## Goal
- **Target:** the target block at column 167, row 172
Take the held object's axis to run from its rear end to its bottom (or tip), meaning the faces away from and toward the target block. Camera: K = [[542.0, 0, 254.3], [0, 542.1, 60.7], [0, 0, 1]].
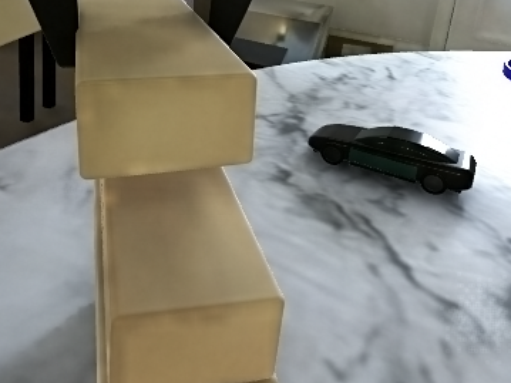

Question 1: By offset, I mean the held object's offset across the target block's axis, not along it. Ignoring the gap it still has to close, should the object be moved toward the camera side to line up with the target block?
Yes
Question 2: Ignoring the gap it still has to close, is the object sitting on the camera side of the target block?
No
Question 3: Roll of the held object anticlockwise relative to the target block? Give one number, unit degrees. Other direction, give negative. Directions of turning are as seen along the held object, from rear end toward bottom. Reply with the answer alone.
0.9
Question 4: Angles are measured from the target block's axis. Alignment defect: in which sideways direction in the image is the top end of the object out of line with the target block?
Left
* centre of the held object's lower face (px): [142, 86]
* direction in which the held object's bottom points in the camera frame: [-0.05, 0.96, 0.28]
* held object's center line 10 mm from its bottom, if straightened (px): [144, 38]
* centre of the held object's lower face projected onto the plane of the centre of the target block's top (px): [139, 145]
